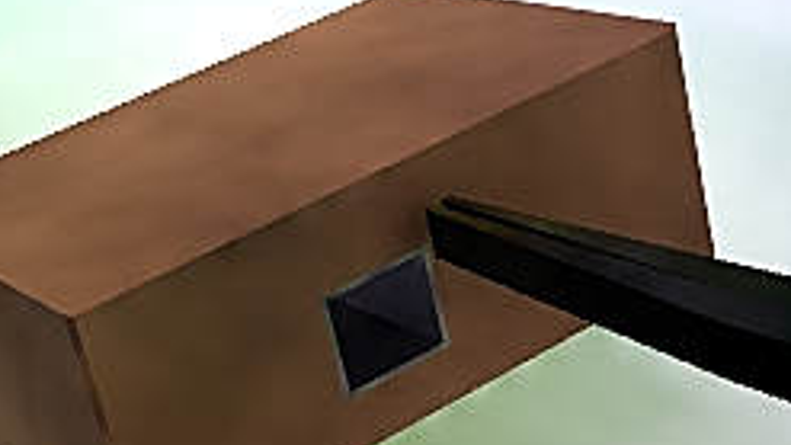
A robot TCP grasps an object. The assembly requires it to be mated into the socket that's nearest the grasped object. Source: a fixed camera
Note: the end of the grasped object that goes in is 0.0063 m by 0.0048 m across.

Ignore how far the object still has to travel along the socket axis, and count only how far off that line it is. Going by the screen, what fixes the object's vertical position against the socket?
Bring it lower
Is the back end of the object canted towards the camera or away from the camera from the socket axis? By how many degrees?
1° away
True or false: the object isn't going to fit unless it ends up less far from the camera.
True
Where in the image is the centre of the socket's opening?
[386, 322]
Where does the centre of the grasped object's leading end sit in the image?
[442, 226]
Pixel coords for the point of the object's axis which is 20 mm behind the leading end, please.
[599, 276]
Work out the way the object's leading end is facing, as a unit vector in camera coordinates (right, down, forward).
[-0.50, -0.20, 0.84]
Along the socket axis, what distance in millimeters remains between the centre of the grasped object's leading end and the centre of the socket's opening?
1.6 mm
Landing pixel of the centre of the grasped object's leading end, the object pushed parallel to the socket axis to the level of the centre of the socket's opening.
[430, 222]
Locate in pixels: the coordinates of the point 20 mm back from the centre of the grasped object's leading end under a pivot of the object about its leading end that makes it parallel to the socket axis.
[597, 276]
